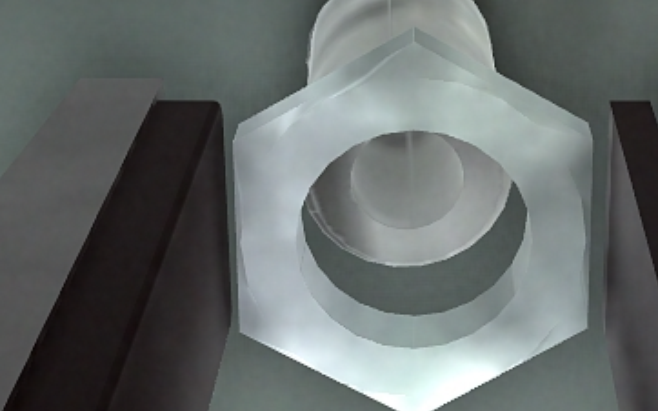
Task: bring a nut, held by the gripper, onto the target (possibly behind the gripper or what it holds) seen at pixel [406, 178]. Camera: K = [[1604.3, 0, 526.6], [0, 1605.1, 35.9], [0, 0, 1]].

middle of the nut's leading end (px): (414, 212)
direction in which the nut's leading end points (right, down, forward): [-0.06, -0.28, 0.96]
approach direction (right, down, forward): [-0.09, -0.36, 0.93]
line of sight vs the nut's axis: 23°
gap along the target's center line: 1.9 mm
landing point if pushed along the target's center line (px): (413, 195)
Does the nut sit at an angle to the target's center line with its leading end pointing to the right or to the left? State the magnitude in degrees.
right, 2°
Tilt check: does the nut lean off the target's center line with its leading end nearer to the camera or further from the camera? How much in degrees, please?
further, 5°
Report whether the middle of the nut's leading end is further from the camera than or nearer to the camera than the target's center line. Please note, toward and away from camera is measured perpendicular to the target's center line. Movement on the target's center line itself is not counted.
further
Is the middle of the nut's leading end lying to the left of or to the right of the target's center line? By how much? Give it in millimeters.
right, 0.3 mm
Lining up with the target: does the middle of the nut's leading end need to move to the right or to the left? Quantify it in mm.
left, 0.3 mm
